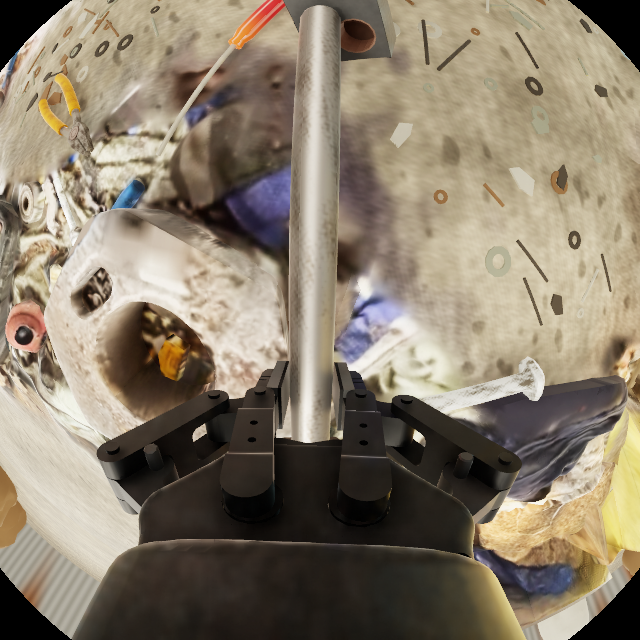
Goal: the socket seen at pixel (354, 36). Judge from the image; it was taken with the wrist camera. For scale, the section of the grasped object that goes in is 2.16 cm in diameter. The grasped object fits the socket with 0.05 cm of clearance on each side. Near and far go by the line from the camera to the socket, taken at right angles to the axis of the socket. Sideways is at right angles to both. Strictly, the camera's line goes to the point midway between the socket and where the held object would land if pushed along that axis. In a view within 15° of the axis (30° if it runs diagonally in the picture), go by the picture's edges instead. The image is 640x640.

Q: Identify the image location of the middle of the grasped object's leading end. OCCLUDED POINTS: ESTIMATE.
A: (320, 16)
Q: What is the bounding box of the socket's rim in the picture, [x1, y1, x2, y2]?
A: [335, 19, 374, 51]
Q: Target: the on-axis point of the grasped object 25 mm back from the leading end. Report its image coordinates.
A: (319, 44)
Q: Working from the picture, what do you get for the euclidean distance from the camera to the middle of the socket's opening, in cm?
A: 19.3 cm
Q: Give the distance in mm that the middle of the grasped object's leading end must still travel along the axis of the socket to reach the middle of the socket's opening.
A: 6 mm
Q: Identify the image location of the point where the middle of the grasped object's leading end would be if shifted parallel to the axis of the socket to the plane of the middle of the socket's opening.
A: (323, 14)
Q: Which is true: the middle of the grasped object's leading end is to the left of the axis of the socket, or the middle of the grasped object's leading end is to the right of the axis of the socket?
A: Left
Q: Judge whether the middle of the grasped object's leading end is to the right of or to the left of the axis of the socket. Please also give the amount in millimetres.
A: 23 mm left
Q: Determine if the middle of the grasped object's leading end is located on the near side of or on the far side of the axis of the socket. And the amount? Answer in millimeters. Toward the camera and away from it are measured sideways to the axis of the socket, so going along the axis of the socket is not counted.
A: 1 mm to the near side
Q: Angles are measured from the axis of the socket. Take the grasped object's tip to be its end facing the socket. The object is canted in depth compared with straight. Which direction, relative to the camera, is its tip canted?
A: Toward the camera
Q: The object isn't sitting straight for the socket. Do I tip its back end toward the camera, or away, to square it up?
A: Toward
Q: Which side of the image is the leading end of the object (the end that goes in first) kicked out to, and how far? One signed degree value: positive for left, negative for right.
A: 24°
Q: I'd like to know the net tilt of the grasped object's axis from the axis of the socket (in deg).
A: 30
